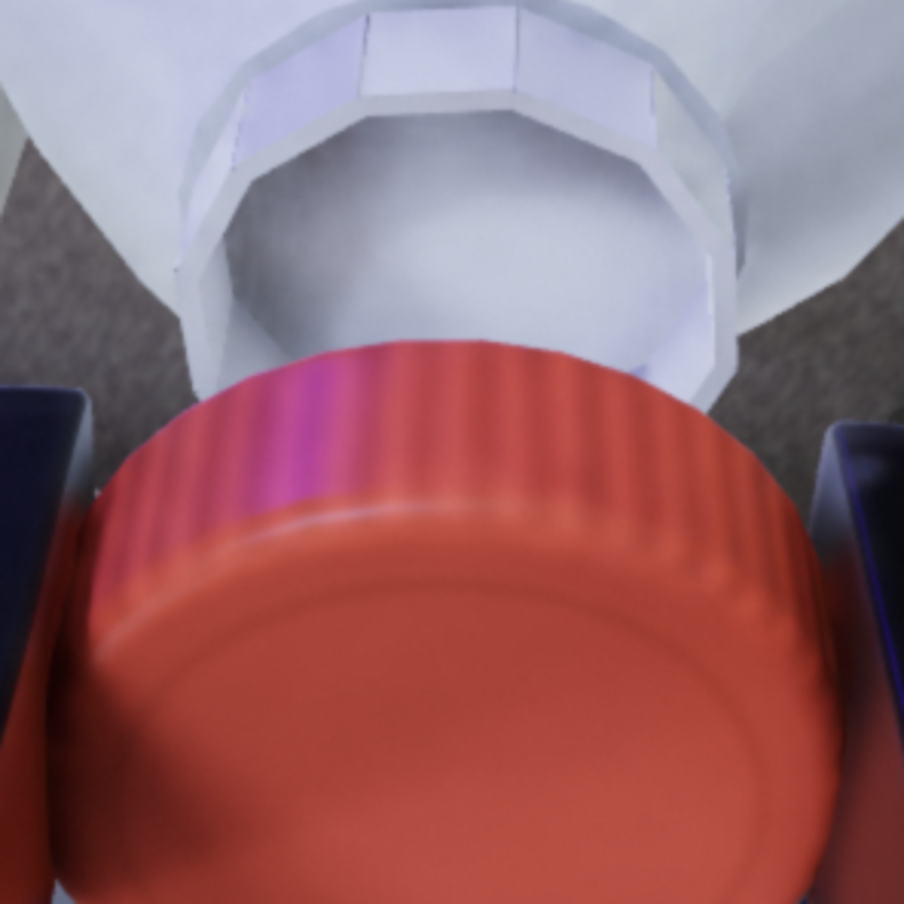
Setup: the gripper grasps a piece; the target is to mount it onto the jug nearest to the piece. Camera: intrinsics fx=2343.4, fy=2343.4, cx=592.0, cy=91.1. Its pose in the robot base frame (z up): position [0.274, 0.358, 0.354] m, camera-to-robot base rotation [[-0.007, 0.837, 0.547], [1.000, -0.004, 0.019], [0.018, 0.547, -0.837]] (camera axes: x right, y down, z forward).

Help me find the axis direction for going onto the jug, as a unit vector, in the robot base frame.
[0.00, 0.00, -1.00]
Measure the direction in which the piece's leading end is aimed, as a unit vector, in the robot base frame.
[0.00, -0.02, -1.00]
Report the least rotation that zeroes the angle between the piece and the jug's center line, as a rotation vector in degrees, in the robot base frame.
[1, 0, 0]
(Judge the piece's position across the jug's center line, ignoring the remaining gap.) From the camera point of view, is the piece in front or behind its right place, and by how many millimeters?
Behind, 1.9 mm
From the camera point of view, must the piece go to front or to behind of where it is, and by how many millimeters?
To front, 1.9 mm
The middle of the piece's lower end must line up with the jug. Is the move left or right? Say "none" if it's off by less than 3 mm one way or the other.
none
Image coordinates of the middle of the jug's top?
(458, 323)
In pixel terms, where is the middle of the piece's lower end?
(445, 619)
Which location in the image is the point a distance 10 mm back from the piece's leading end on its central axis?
(442, 768)
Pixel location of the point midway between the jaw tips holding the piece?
(450, 539)
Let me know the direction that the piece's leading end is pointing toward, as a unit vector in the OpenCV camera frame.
[-0.03, -0.55, 0.84]
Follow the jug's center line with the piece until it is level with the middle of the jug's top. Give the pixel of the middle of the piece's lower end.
(458, 348)
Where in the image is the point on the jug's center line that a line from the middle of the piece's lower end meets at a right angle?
(445, 592)
